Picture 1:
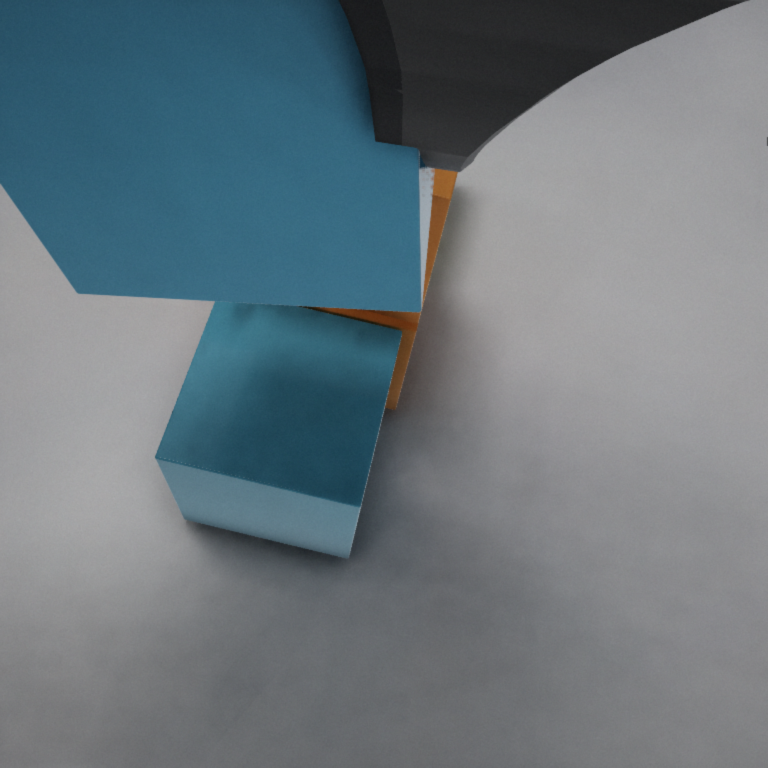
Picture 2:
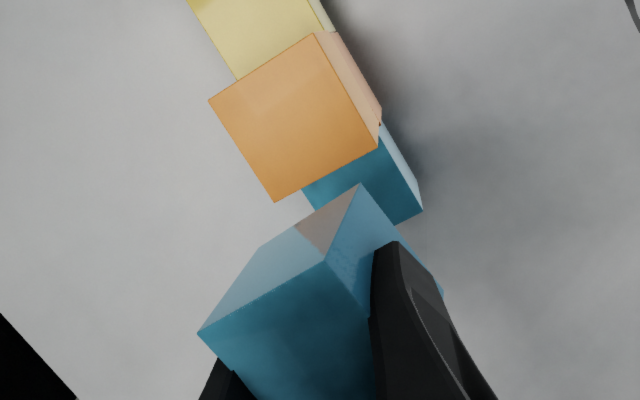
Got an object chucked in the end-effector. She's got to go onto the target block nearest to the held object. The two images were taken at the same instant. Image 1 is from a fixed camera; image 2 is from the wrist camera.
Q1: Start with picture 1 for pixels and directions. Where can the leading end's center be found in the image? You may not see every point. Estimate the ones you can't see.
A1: [275, 173]

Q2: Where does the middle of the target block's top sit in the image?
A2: [285, 390]

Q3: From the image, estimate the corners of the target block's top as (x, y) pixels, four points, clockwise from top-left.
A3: [219, 285], [404, 329], [361, 508], [152, 458]

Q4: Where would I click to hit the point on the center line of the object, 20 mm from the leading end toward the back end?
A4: [240, 31]

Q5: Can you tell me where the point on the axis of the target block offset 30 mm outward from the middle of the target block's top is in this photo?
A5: [282, 309]

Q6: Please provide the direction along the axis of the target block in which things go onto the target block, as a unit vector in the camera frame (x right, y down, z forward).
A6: [-0.10, 0.45, 0.89]

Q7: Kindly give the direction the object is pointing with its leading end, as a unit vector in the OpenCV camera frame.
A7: [0.05, 0.48, 0.87]

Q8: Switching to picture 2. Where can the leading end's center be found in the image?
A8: [347, 268]

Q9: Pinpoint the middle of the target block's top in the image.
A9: [358, 194]

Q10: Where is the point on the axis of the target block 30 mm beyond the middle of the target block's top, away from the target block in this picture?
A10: [353, 223]

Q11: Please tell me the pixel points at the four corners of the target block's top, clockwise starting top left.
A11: [292, 177], [376, 129], [424, 211], [342, 253]

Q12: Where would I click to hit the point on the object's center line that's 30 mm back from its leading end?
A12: [322, 336]

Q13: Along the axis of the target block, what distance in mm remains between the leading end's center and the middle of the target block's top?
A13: 62.3 mm

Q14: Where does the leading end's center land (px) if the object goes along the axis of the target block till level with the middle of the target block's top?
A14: [358, 195]

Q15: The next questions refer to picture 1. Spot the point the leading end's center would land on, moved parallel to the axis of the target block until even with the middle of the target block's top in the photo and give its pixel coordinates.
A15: [284, 391]

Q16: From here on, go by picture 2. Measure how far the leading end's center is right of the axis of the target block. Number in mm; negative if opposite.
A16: 0.1

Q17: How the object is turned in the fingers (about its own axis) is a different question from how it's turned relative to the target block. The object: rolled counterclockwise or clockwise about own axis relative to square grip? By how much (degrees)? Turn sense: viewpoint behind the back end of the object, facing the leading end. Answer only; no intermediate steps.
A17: Counterclockwise, 6°

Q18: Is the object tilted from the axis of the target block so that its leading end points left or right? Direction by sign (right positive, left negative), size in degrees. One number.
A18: 7

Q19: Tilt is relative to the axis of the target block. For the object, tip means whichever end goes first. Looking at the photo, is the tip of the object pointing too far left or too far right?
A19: It's pointing too far right.

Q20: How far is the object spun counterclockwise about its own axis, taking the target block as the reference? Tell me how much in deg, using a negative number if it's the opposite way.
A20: 6

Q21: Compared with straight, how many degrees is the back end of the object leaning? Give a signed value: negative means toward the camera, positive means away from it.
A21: +5°

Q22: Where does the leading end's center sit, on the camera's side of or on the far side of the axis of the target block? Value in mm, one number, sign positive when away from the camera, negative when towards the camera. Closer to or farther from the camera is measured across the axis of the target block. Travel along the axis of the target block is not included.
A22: 0.4

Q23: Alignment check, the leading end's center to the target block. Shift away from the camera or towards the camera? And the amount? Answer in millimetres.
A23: Towards, 0.4 mm

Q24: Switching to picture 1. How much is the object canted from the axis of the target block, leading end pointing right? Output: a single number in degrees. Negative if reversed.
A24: 8
